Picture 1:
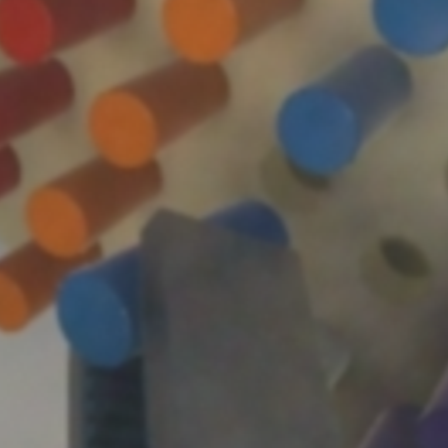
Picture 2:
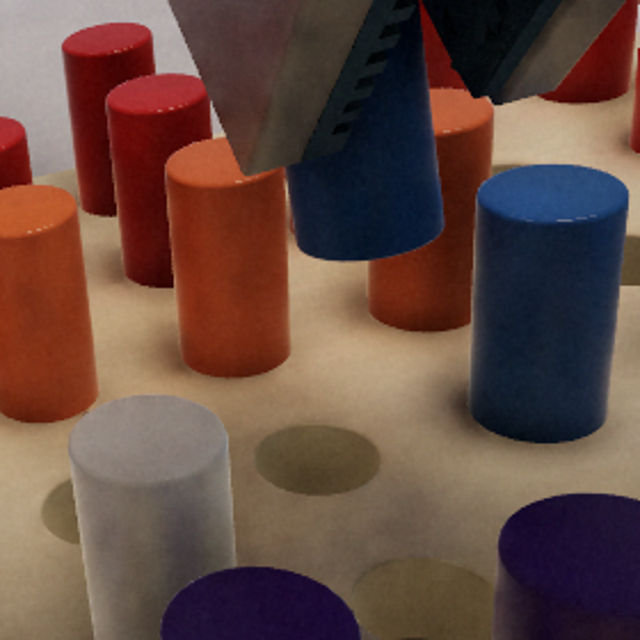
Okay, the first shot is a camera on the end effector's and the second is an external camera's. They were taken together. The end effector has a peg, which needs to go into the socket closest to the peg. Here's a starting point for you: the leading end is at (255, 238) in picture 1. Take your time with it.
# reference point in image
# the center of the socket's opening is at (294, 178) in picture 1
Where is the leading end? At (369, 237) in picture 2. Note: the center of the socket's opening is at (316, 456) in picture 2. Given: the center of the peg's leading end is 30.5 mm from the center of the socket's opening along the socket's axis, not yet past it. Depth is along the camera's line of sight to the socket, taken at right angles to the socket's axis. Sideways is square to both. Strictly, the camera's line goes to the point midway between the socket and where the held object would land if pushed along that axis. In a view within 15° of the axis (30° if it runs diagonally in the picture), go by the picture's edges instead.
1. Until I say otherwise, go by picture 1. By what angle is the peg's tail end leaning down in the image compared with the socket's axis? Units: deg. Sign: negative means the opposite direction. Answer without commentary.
-10
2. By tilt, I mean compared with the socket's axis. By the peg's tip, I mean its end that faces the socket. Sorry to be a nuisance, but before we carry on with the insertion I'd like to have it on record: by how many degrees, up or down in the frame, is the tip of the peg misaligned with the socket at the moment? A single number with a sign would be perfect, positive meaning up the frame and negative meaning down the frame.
-10°
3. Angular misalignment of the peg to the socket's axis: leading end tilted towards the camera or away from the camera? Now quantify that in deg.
towards, 4 degrees
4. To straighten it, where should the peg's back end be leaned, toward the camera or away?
It should be leaned toward the camera.
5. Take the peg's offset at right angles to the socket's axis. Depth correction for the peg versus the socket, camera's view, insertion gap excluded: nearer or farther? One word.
farther
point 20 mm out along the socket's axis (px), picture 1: (250, 217)
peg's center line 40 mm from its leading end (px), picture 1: (92, 320)
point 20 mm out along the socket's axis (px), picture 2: (312, 314)
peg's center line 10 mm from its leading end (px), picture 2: (357, 147)
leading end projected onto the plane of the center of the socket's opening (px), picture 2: (370, 466)
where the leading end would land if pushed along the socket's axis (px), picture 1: (322, 176)
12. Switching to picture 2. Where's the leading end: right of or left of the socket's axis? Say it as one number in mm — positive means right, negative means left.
5.8
